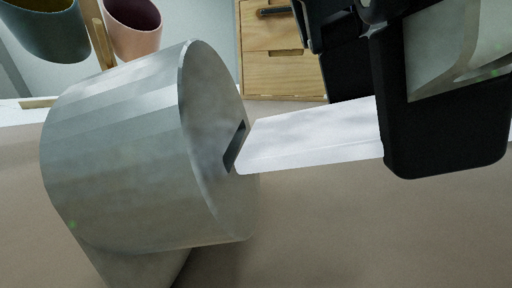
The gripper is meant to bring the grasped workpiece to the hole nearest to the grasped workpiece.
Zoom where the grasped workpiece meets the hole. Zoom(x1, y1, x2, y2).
zoom(190, 30, 410, 250)
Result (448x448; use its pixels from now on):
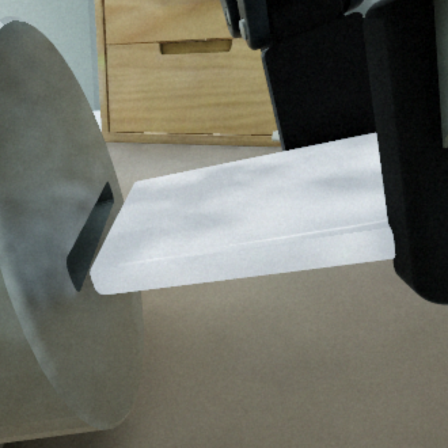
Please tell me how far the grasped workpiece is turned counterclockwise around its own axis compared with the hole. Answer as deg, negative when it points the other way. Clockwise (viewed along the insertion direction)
0
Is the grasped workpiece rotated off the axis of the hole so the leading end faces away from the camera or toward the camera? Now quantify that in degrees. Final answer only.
Away, 4°
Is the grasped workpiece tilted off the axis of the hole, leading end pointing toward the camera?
No
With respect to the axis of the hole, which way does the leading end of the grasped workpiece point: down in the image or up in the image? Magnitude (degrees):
Up, 3°
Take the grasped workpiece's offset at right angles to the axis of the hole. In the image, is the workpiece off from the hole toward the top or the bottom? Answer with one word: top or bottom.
bottom
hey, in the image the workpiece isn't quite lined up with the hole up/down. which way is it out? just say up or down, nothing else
down
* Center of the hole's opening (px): [97, 221]
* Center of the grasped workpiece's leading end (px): [118, 224]
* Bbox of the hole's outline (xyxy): [64, 179, 114, 296]
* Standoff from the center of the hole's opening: 5 mm
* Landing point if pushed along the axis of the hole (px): [99, 228]
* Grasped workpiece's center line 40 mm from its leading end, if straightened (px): [293, 182]
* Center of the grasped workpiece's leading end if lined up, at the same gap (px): [116, 216]
